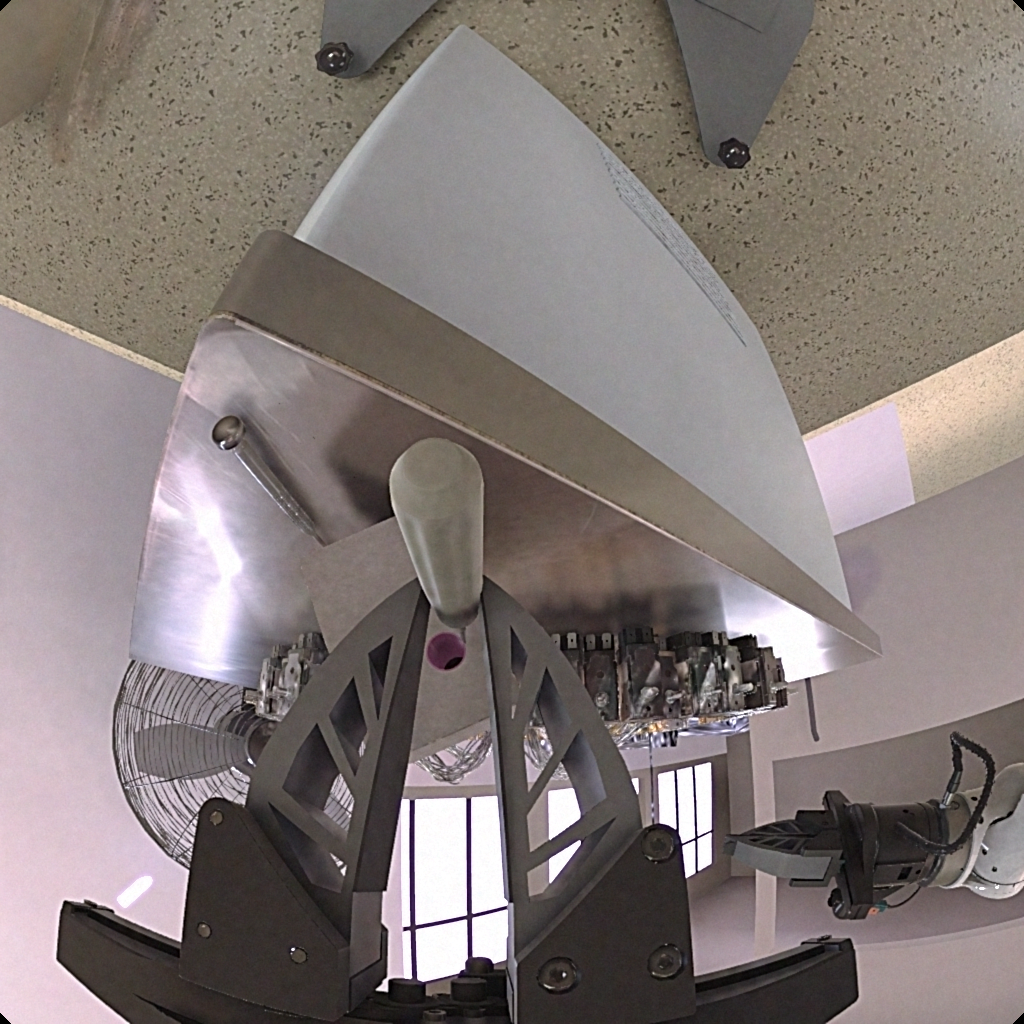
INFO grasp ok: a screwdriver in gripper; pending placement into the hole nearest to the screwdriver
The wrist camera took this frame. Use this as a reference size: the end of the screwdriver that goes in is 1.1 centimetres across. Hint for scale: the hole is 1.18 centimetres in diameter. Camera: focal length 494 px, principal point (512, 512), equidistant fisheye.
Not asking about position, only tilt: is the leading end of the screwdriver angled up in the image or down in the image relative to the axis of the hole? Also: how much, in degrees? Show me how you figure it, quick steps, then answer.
Leading end at (463, 642)
50 mm back along its center line: (454, 589)
If it were straight, that would be at (442, 591)
The difference has a component of 2.9 px up in the image
At about 4.32 px/mm, that's 2.9 / 4.32 = 0.7 mm
Its back end leans asin(0.7 / 50) = 1° that way, so its leading end points down in the image
=> 1 deg down
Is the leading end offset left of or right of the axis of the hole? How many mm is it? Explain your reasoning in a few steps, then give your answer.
Leading end at (463, 642), hole at (445, 651)
Gap along the axis ≈ 1.5 mm
Pushed straight in, it lands at (464, 643)
Its miss has a component of 18.2 px right
Scale that way ≈ 3.14 px/mm
Offset = 18.2 / 3.14 = 5.8 mm
=> 5.8 mm right
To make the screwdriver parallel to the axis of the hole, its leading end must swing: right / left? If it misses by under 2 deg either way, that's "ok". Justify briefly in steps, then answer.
Leading end at (463, 642)
50 mm back along its center line: (454, 589)
If it were straight, that would be at (442, 591)
The difference has a component of 11.6 px right
At about 4.52 px/mm, that's 11.6 / 4.52 = 2.6 mm
Its back end leans asin(2.6 / 50) = 3° that way, so its leading end points left
=> Right
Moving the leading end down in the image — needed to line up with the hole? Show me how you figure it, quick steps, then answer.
Leading end at (463, 642), hole at (445, 651)
Gap along the axis ≈ 1.5 mm
Pushed straight in, it lands at (464, 643)
Its miss has a component of 8.7 px up in the image
Scale that way ≈ 3.06 px/mm
Offset = 8.7 / 3.06 = 2.8 mm
=> Yes
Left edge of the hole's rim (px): (427, 650)
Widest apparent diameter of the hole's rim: 37 px
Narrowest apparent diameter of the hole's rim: 36 px
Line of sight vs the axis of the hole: 14 deg
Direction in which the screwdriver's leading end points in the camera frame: [-0.05, 0.48, 0.88]
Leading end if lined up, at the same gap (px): (445, 650)
